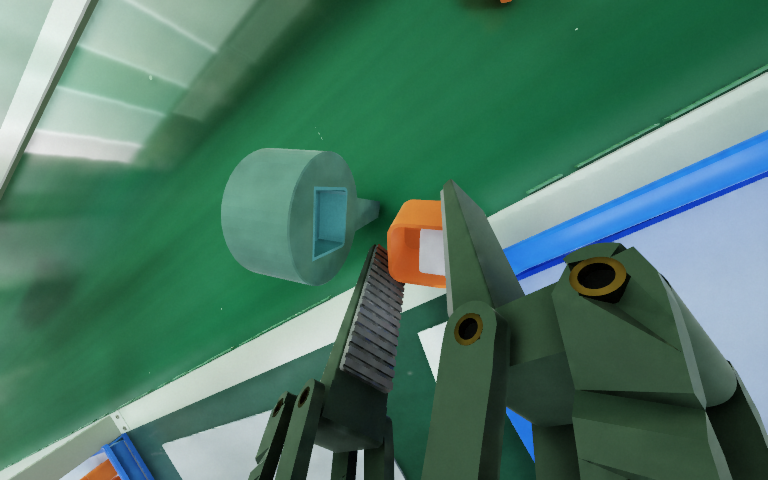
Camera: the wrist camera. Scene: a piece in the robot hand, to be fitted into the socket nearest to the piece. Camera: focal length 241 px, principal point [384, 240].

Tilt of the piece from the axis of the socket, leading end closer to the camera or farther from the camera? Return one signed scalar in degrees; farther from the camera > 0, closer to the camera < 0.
0
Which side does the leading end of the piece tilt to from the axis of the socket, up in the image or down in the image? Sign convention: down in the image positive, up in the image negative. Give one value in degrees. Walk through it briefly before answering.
Leading end at [395, 237]
20 mm back along its center line: [433, 241]
If it were straight, that would be at [433, 243]
The difference has a component of 2.1 px up in the image
At about 1.97 px/mm, that's 2.1 / 1.97 = 1.1 mm
Its back end leans asin(1.1 / 20) = 3° that way, so its leading end points down in the image
Answer: 3
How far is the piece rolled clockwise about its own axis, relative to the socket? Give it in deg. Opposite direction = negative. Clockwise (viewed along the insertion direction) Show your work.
Across its leading end, its midline runs from [395, 213] to [396, 258]
Matched to the socket, that would run from [397, 211] to [394, 262]
So it's rolled about 18° counterclockwise
Answer: -18
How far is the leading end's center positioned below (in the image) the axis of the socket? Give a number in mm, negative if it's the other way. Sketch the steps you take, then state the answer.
Leading end at [395, 237], socket at [331, 220]
Gap along the axis ≈ 36.7 mm
Pushed straight in, it lands at [333, 228]
Its miss has a component of 6.7 px down in the image
Scale that way ≈ 1.77 px/mm
Offset = 6.7 / 1.77 = 3.8 mm
Answer: 3.8
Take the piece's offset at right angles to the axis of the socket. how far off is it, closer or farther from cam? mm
farther, 3.3 mm
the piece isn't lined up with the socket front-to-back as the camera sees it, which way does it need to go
forward, toward the camera
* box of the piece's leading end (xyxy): [386, 201, 402, 276]
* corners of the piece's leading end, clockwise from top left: [401, 201], [402, 244], [388, 276], [386, 227]
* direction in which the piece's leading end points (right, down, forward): [-0.96, -0.10, 0.27]
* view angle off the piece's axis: 77 deg
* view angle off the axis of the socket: 62 deg
